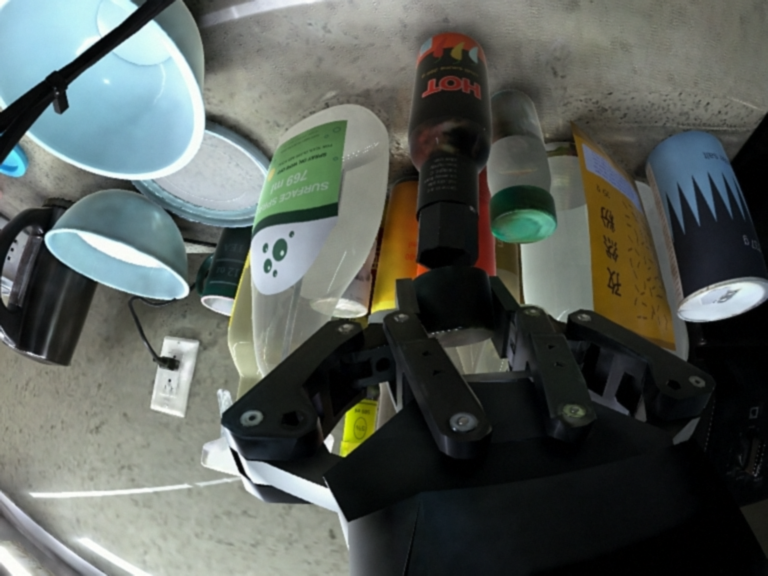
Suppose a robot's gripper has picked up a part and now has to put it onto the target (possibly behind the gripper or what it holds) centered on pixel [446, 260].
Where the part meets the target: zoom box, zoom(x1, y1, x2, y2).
zoom(370, 180, 550, 360)
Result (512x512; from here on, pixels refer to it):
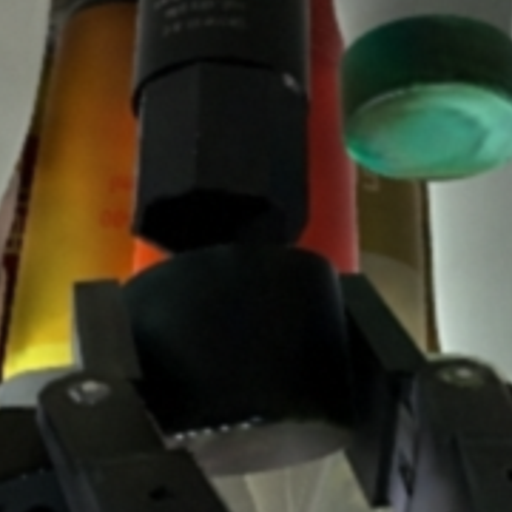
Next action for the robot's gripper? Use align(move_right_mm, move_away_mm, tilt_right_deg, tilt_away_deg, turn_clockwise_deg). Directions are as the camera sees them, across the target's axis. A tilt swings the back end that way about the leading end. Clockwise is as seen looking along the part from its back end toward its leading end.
align(-1.8, 1.7, -9, -1, 0)
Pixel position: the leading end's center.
(226, 289)
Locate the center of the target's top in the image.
(217, 227)
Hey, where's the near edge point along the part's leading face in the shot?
(229, 242)
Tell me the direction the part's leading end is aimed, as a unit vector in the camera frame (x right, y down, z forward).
[-0.05, -0.93, 0.36]
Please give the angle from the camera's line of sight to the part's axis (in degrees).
68.6
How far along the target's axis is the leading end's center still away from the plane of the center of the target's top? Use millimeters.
11.1 mm
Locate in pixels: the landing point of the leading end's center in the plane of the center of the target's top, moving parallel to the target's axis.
(229, 223)
